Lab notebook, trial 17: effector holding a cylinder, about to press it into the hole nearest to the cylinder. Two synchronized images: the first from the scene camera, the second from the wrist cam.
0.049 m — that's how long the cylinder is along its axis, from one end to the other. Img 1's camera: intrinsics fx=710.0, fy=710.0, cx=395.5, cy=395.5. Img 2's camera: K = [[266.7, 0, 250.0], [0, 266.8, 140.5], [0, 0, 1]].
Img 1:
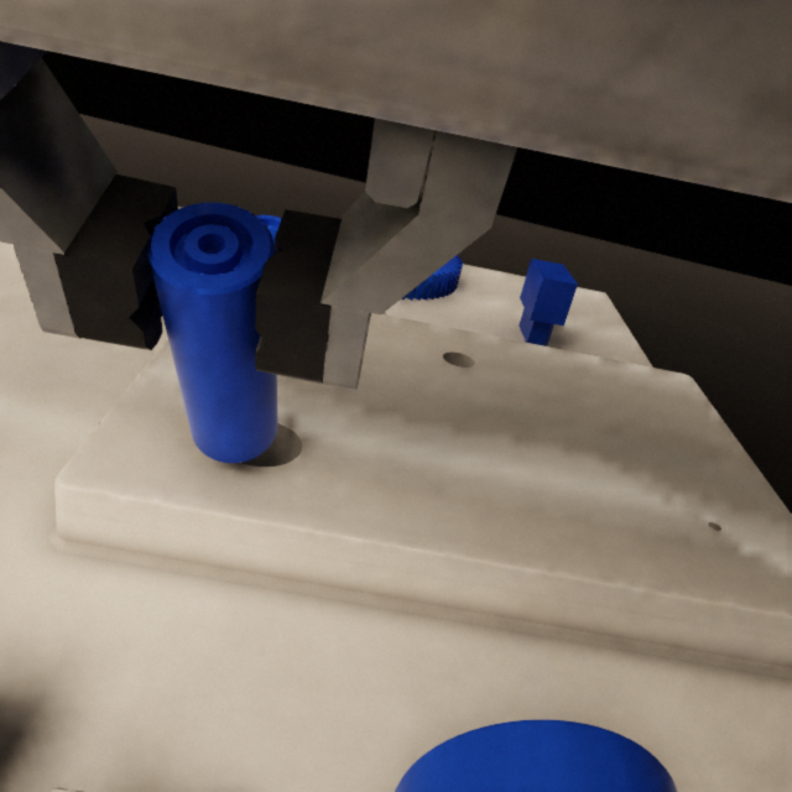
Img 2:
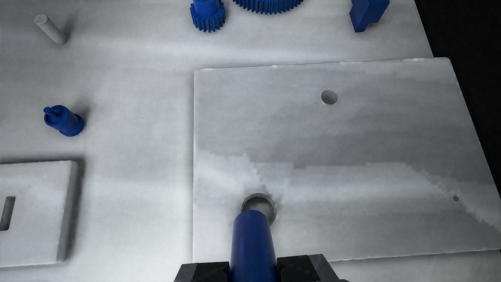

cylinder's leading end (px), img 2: (251, 226)
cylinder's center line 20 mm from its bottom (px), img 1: (227, 367)
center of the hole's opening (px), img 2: (258, 210)
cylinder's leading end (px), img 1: (234, 425)
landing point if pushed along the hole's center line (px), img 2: (251, 226)
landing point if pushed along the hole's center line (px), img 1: (231, 456)
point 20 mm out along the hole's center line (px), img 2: (260, 206)
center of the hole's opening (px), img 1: (260, 441)

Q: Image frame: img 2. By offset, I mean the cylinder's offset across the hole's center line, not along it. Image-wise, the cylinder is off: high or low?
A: Low

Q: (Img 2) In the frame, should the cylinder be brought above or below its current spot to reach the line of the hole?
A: Above
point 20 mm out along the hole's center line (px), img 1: (271, 353)

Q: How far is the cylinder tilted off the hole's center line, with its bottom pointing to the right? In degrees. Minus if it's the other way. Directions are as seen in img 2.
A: -0.9

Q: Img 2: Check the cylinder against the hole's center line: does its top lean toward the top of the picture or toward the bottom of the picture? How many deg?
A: 29.6° down

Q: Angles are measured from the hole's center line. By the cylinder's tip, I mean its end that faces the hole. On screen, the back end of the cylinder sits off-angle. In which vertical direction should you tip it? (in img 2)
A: Up

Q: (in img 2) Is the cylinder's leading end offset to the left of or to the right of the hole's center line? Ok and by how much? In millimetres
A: 3.7 mm left

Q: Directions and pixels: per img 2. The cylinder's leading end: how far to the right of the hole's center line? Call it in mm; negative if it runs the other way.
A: -3.7
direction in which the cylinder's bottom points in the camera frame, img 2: [-0.03, -0.18, 0.98]

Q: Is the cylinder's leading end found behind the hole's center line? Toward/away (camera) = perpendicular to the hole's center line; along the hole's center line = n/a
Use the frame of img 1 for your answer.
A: no

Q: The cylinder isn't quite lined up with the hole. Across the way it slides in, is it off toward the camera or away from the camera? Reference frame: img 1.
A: toward
